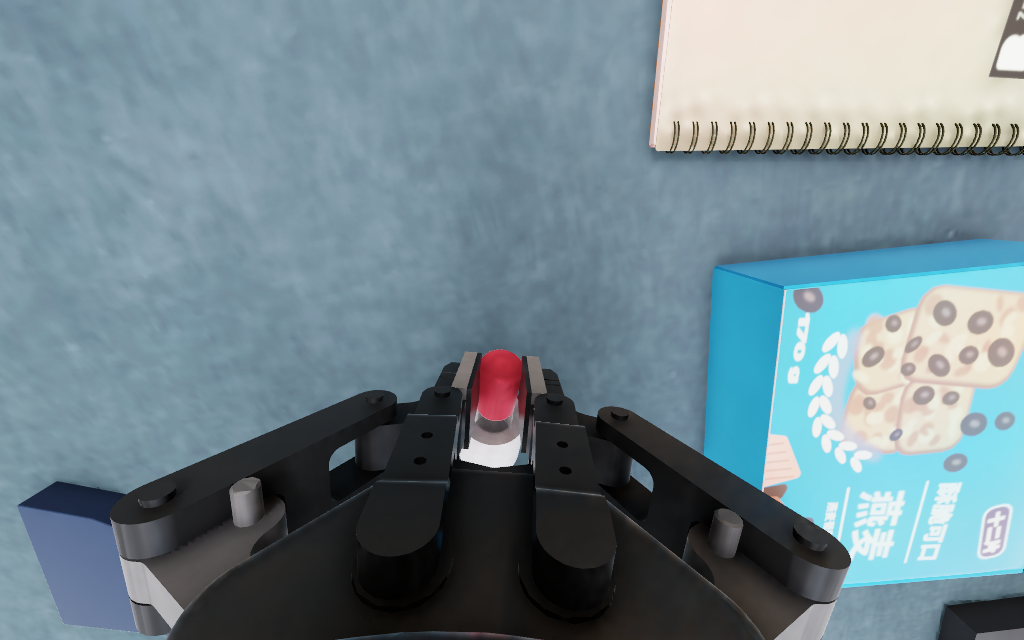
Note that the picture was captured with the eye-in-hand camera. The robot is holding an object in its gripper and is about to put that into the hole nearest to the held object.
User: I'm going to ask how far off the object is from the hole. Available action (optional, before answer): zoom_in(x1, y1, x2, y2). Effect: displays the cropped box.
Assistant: zoom_in(450, 350, 550, 450)
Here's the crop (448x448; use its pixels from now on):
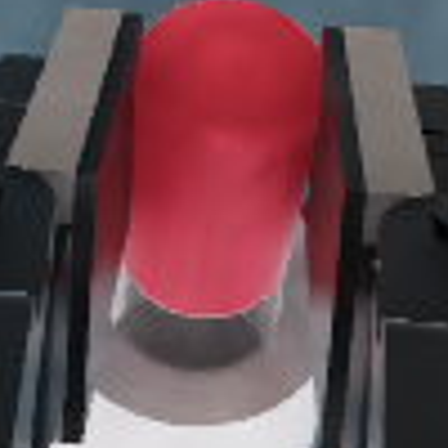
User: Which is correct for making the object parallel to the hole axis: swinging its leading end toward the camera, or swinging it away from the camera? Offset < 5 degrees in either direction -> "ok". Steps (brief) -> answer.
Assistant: Leading end at (203, 247)
20 mm back along its center line: (222, 125)
If it were straight, that would be at (221, 124)
The difference has a component of 0.3 px toward the camera
At about 8.44 px/mm, that's 0.3 / 8.44 = 0.0 mm
Its back end leans asin(0.0 / 20) = 0° that way
Final answer: ok
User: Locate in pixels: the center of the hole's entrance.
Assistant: (194, 292)
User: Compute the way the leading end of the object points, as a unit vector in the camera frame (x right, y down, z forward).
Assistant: [-0.12, 0.73, 0.68]
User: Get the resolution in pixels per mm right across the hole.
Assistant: 9.5
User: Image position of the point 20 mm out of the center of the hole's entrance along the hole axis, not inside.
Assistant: (210, 177)
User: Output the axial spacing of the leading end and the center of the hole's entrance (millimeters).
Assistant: 8.3
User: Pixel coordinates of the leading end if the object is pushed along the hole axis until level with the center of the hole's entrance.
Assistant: (197, 293)
